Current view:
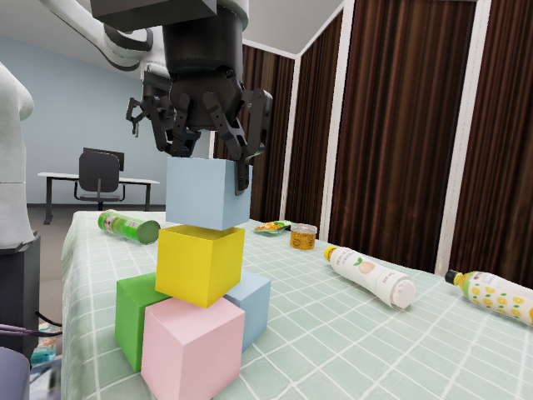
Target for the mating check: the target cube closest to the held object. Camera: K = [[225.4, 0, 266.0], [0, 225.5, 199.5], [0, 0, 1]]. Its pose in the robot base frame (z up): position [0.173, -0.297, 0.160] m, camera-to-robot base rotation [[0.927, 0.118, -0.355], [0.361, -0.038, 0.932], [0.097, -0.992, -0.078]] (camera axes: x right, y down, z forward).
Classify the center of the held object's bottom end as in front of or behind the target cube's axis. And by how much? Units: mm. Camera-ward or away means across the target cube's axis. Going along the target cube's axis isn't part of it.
Can't tell exactly from this view: somewhere between 16.0 mm in front and 6.0 mm behind. A closer look or another angle would help.
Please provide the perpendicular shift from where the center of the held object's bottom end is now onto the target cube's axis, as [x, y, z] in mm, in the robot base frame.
[-5.4, -1.1, 0.0]
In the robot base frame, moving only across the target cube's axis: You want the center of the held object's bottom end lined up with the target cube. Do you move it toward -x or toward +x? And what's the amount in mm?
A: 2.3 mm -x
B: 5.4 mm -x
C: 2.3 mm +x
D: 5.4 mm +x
B
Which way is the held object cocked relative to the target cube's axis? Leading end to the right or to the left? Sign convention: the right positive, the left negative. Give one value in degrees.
1
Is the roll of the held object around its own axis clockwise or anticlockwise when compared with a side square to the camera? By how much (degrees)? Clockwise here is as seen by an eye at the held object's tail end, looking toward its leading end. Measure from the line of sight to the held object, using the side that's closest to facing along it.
32 deg clockwise
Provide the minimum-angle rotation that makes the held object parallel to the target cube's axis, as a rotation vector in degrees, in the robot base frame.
[0, 1, 0]
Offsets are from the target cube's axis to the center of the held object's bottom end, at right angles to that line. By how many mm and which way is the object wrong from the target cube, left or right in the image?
5.0 mm right
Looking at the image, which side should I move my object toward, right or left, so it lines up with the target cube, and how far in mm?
Left, 5.0 mm
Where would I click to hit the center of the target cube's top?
x=205, y=228
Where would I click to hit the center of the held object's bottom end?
x=210, y=221
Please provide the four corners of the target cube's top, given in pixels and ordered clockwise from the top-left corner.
x=158, y=228, x=200, y=220, x=245, y=228, x=213, y=240
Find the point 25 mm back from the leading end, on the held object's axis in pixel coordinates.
x=211, y=200
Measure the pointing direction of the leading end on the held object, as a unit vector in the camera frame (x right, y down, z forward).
[-0.07, 0.99, 0.08]
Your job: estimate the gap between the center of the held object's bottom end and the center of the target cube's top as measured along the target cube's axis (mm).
9.0
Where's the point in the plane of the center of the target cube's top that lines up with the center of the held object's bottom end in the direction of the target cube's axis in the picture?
x=210, y=229
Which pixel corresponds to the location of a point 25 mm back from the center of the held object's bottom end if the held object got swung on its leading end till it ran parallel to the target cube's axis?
x=212, y=200
